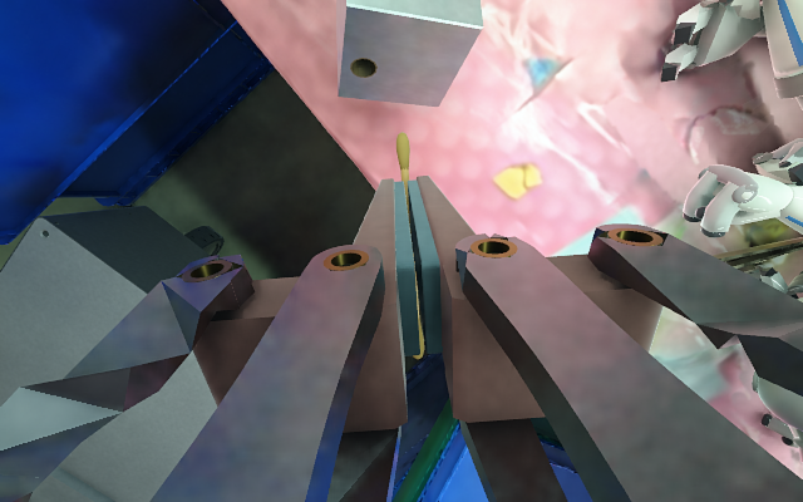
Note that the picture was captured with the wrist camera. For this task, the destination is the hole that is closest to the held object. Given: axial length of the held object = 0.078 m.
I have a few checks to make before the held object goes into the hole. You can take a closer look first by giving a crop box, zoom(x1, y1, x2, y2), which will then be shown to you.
zoom(300, 10, 490, 200)
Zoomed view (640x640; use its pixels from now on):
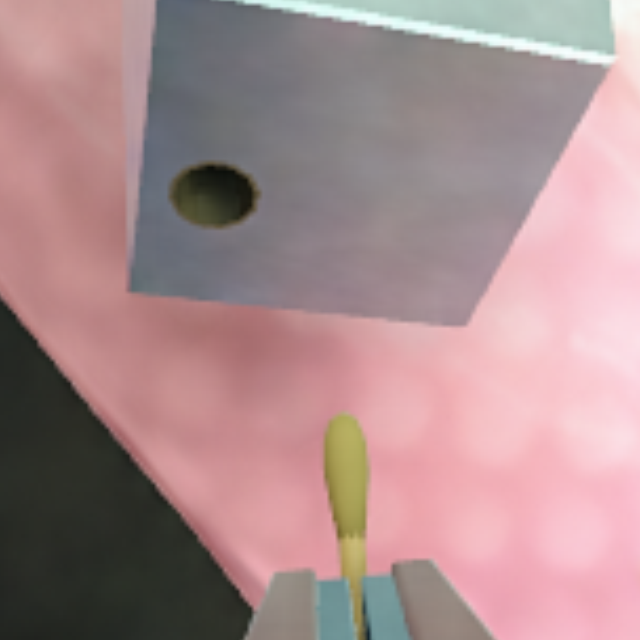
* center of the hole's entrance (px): [214, 196]
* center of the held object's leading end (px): [342, 414]
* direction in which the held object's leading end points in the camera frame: [-0.07, -0.99, 0.07]
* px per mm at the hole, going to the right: 9.6
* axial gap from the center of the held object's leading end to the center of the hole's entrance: 23.3 mm
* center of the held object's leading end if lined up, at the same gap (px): [222, 398]
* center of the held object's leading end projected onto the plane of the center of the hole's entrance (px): [330, 219]
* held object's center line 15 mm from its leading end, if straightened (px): [351, 549]
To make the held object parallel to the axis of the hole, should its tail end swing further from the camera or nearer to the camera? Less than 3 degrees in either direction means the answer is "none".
nearer
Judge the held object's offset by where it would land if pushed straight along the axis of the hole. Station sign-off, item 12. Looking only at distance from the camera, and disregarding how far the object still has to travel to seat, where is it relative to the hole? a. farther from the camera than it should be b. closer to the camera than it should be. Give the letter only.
a
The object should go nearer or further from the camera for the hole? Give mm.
Nearer, 3.9 mm.
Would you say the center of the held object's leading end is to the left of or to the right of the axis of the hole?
right
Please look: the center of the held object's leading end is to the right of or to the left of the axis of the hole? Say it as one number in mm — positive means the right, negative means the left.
12.2
